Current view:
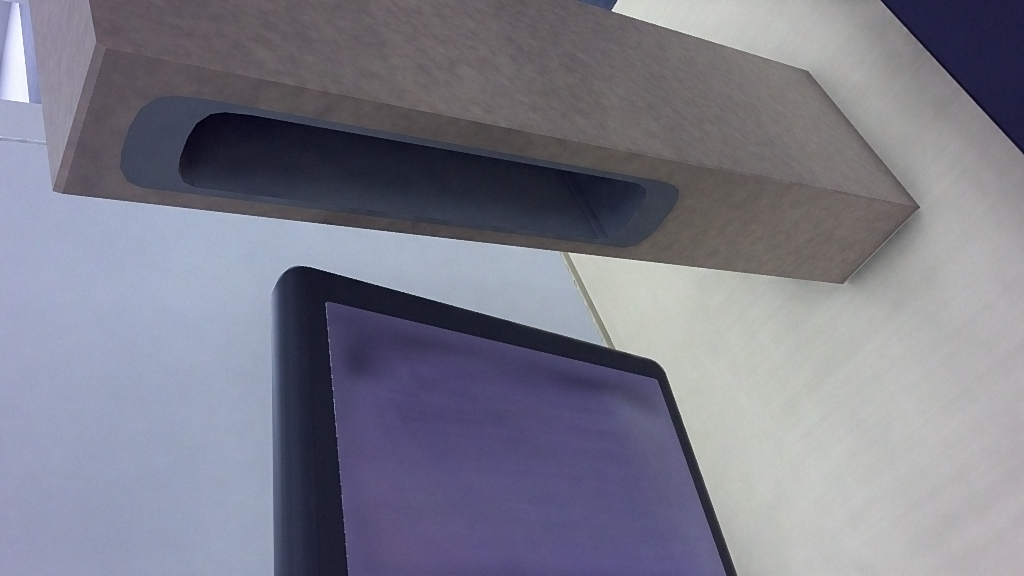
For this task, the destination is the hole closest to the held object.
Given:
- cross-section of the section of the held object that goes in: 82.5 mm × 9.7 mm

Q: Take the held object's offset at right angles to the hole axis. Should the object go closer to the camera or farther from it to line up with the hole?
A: Closer
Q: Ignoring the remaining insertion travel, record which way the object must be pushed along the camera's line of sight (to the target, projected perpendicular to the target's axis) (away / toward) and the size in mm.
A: Toward, 29.5 mm
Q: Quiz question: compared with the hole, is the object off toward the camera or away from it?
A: Away from it
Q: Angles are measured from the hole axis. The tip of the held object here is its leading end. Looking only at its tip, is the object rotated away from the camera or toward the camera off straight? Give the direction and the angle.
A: Away from the camera, 8°
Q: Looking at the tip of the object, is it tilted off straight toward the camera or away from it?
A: Away
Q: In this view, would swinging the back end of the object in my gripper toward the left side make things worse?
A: Yes
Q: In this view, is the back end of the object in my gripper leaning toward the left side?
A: Yes
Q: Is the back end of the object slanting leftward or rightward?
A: It slants leftward.
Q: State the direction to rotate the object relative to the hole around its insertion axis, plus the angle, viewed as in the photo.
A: counterclockwise, 2°
